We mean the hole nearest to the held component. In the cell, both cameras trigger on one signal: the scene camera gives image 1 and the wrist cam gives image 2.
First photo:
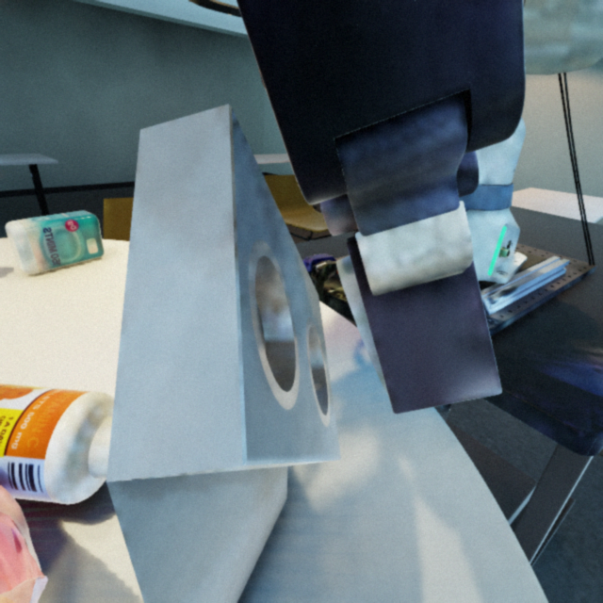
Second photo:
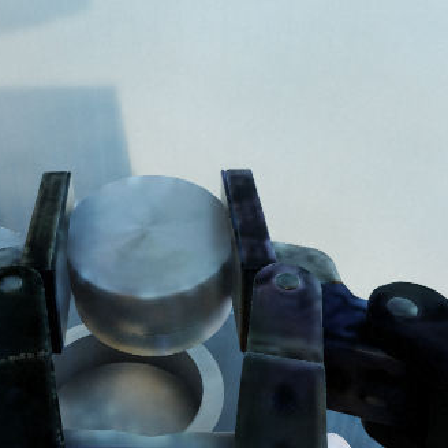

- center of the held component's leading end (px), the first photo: (363, 327)
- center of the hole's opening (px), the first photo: (278, 322)
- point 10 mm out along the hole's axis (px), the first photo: (310, 316)
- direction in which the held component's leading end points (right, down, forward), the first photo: [-0.91, 0.37, 0.19]
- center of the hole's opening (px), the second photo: (118, 386)
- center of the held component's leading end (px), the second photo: (153, 286)
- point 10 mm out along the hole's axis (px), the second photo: (114, 350)
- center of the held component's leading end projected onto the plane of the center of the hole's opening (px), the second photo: (160, 375)
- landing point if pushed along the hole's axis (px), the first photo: (273, 343)
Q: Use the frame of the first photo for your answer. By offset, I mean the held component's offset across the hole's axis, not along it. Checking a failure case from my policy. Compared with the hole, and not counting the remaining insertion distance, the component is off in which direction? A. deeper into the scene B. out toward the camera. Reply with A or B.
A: B
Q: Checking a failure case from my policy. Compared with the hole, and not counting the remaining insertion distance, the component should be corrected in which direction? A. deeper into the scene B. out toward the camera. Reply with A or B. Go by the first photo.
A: A
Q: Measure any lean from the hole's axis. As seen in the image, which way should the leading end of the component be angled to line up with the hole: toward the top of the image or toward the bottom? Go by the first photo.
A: top
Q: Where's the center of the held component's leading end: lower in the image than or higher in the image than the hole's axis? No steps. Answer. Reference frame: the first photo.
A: lower
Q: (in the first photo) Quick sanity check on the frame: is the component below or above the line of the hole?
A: Below
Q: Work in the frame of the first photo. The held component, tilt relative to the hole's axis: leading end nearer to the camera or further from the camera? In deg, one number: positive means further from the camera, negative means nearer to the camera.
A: 2.6
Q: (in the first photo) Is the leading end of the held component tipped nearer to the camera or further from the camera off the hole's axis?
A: further
